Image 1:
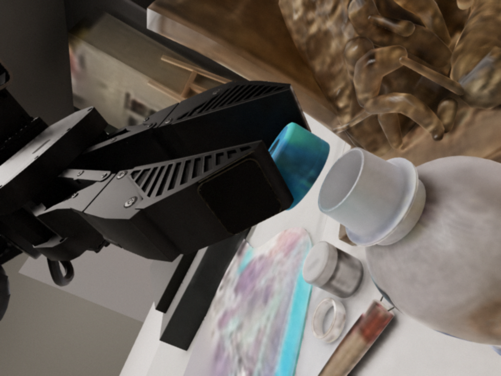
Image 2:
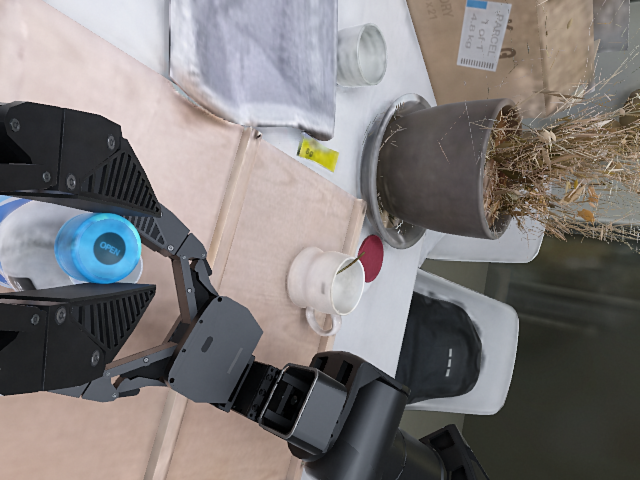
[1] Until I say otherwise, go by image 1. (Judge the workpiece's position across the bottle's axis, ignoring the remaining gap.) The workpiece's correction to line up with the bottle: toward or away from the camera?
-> Toward
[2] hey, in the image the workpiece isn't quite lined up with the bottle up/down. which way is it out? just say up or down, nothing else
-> down
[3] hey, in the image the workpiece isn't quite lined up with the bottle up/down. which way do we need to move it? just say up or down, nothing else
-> up
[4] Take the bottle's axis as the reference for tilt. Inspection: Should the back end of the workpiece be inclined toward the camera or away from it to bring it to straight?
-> The back end should be inclined 5° toward the camera.
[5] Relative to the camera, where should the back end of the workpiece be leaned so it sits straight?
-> Toward the camera
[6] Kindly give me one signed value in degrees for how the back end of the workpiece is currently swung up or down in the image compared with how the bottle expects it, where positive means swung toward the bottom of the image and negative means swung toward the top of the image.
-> -3°
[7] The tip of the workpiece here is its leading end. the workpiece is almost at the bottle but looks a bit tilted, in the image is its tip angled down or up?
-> its tip is angled down.
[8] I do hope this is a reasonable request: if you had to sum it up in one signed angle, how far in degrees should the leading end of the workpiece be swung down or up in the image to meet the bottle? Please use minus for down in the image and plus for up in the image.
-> +3°
